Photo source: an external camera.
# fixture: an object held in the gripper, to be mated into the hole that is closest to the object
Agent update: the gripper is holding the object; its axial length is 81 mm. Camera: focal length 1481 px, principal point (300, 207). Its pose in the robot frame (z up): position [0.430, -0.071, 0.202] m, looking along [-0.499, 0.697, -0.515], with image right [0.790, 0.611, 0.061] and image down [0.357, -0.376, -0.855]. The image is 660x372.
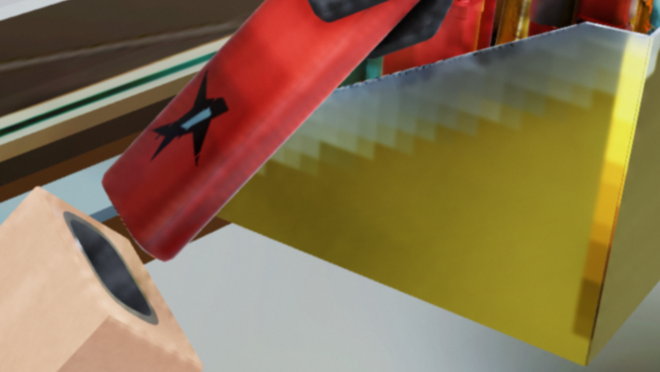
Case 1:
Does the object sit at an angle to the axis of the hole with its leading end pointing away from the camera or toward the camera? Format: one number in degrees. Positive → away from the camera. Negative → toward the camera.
0
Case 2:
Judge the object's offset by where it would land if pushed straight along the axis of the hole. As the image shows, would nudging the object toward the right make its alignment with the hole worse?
No
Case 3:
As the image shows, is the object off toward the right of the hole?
No
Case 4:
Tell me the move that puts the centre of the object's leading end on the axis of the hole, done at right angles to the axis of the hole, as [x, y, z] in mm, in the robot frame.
[-1.6, 6.1, -4.0]
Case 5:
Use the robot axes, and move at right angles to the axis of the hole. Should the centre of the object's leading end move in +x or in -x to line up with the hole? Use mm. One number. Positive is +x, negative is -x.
-1.6
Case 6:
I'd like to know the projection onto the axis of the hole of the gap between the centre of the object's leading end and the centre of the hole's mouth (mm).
10.5
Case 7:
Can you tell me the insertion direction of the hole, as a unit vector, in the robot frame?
[-0.36, -0.57, -0.74]
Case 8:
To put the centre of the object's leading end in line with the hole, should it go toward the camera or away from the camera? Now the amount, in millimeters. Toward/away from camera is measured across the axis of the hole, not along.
7.0 mm away
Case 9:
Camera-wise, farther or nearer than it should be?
Nearer
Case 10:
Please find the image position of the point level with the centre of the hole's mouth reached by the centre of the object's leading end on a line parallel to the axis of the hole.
(92, 265)
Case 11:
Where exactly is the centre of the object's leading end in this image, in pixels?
(131, 222)
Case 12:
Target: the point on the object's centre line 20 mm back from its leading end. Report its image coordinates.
(207, 141)
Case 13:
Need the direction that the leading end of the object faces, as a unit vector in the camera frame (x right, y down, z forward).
[-0.68, 0.71, 0.16]
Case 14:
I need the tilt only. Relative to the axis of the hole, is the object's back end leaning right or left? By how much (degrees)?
0 degrees
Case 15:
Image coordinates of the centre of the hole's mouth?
(110, 266)
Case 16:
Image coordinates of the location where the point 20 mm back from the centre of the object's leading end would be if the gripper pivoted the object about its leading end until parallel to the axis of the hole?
(207, 140)
